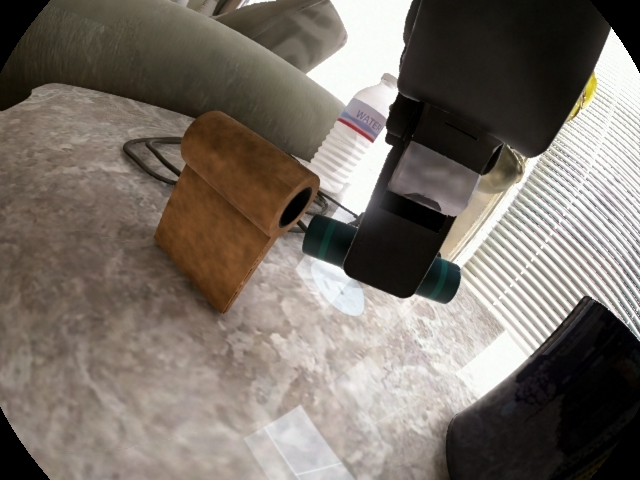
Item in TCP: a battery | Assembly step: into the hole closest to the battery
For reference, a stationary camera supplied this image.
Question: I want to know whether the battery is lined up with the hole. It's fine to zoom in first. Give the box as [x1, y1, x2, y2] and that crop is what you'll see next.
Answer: [200, 120, 460, 380]
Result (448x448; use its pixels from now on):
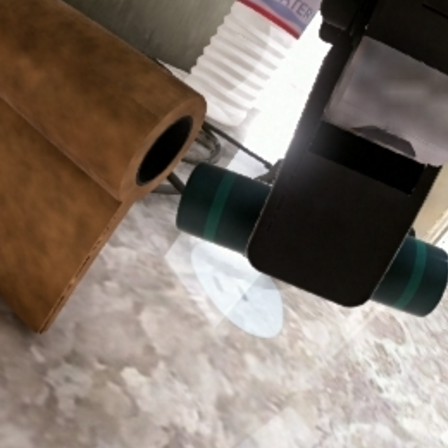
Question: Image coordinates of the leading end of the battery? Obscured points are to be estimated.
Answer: (187, 194)
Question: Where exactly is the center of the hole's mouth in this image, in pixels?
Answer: (165, 151)
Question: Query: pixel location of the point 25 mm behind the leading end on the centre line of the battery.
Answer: (316, 241)
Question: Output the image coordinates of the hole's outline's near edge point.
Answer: (155, 142)
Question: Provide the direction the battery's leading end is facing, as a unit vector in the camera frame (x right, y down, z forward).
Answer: [-0.93, -0.34, 0.14]
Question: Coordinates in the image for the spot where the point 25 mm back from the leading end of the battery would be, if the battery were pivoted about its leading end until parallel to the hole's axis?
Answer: (294, 280)
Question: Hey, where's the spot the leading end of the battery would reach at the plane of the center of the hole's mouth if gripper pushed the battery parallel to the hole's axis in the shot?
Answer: (155, 168)
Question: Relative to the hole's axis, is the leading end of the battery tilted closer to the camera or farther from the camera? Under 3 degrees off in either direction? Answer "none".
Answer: none
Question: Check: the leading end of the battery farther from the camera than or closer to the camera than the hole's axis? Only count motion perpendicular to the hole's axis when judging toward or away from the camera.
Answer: Farther
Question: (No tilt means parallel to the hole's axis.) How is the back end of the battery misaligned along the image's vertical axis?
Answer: Tilted up
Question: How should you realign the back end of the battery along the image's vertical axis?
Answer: Tilt it down
